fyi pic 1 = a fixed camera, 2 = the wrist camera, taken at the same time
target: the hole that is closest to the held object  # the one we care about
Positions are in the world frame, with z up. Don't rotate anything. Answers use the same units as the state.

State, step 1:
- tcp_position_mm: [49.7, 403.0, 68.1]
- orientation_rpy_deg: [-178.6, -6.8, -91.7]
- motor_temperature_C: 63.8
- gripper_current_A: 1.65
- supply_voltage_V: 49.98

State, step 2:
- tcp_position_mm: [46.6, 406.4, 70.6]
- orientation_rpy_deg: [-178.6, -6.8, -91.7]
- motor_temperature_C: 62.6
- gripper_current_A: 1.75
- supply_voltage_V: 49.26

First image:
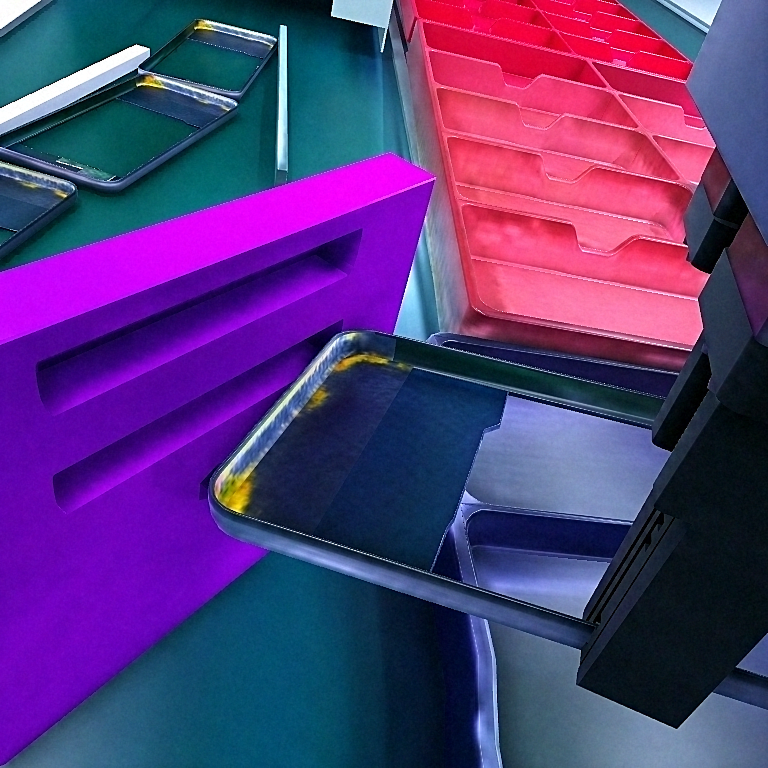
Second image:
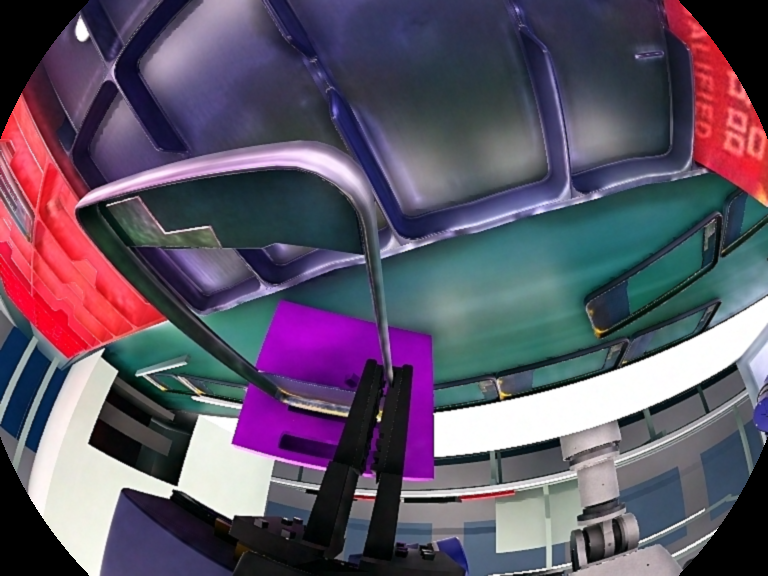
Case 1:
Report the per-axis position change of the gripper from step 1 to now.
[-3.1, 3.4, 2.5]
